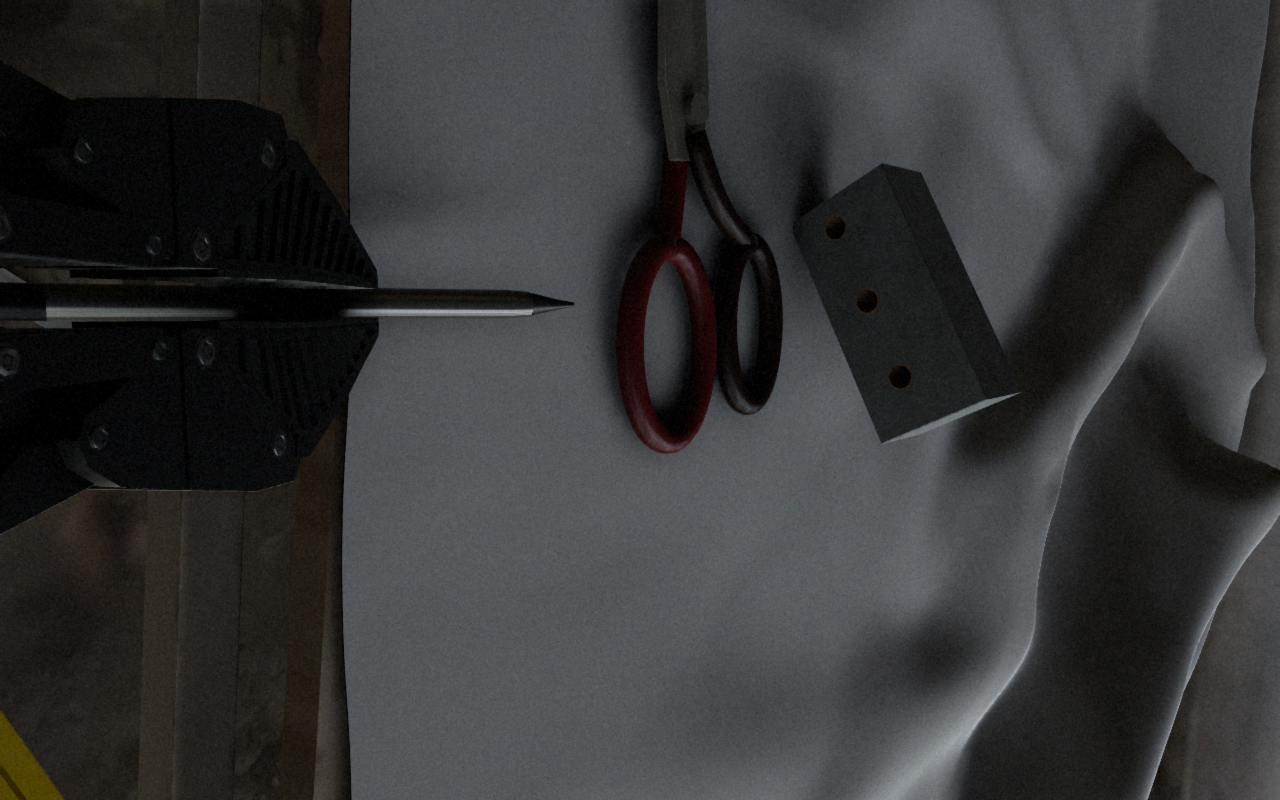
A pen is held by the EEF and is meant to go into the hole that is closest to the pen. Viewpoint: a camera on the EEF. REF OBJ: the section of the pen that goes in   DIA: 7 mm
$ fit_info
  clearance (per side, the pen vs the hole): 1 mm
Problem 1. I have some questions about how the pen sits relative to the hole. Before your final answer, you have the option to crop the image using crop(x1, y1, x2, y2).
crop(490, 0, 1050, 560)
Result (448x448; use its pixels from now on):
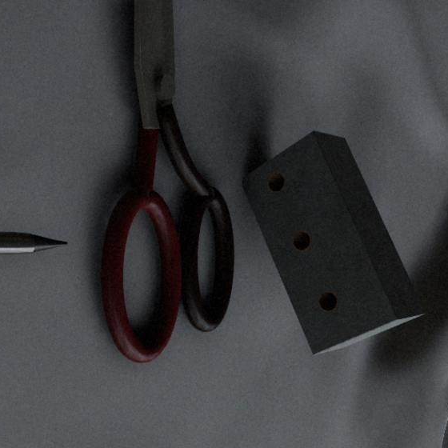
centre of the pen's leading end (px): (67, 243)
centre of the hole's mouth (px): (301, 240)
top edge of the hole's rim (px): (301, 231)
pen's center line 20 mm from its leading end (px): (13, 243)
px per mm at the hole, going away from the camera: 1.8
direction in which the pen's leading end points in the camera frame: [0.83, -0.06, 0.56]
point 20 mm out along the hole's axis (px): (281, 241)
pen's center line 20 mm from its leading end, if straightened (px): (21, 244)
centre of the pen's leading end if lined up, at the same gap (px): (74, 243)
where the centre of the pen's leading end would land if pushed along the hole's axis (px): (295, 241)

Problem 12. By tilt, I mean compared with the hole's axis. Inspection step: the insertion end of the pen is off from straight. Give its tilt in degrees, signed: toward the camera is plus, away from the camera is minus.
13°

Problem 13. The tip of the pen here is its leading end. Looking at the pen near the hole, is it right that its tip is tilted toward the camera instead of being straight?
Yes

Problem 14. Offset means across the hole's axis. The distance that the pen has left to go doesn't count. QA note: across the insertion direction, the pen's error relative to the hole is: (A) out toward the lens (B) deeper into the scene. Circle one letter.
B
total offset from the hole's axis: 3 mm
